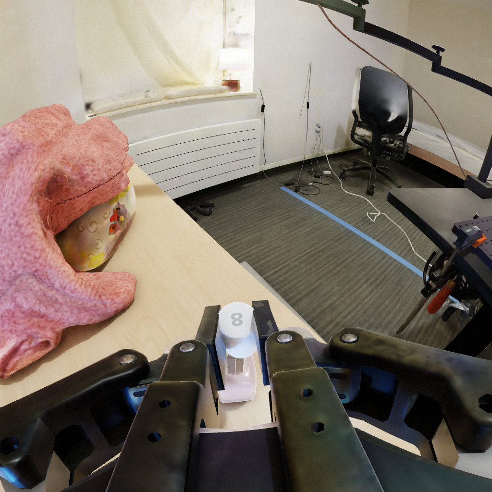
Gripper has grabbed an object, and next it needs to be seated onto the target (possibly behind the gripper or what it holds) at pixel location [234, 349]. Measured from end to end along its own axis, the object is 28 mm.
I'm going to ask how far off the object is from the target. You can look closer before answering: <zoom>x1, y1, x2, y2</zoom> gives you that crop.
<zoom>180, 260, 300, 380</zoom>
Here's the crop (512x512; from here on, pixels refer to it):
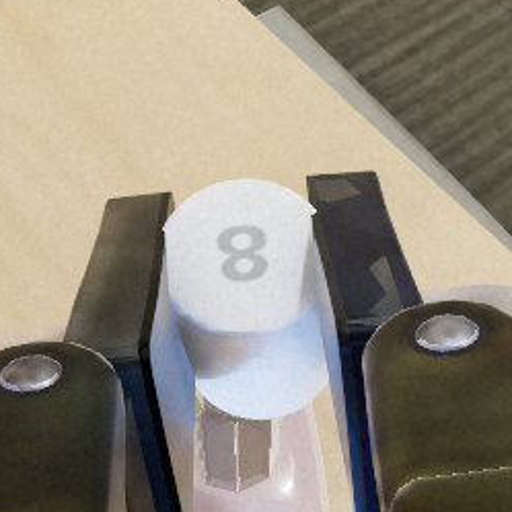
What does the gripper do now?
Tilt the object's top 3.9 degrees right and 9.1 degrees to the far side, pivoting on its lower end. Shift the object 3.9 mm left and 4.1 mm to the far side. Then guide it straight on.
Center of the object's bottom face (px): (261, 349)
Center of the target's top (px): (230, 381)
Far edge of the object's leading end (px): (258, 281)
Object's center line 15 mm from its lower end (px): (252, 302)
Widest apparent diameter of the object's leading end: 151 px
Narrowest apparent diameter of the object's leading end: 137 px
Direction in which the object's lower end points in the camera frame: [0.05, 0.66, 0.75]
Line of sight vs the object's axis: 20.1 degrees
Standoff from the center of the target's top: 16.3 mm
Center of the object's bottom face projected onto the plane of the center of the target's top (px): (261, 408)
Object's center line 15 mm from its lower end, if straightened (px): (261, 282)
